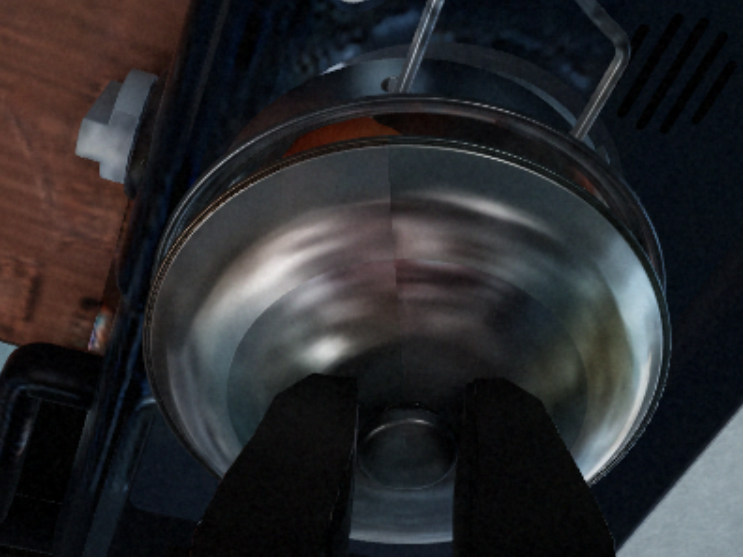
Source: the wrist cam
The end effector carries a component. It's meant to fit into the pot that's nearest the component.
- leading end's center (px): (409, 363)
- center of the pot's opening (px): (412, 321)
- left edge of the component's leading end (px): (149, 364)
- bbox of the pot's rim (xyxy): [160, 104, 656, 481]
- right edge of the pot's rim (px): (654, 317)
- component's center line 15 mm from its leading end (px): (407, 421)
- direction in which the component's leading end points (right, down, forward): [-0.03, -0.53, 0.85]
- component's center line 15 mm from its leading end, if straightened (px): (410, 424)
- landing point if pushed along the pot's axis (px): (408, 313)
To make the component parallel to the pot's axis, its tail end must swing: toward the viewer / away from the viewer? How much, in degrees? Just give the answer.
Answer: 3° away
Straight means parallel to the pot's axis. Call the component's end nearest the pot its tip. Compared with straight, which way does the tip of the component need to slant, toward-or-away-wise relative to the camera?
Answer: Toward the camera
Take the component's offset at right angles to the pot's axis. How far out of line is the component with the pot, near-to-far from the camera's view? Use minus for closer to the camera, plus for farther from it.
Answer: -2 mm
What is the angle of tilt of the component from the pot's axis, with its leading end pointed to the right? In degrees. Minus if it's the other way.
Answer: 1
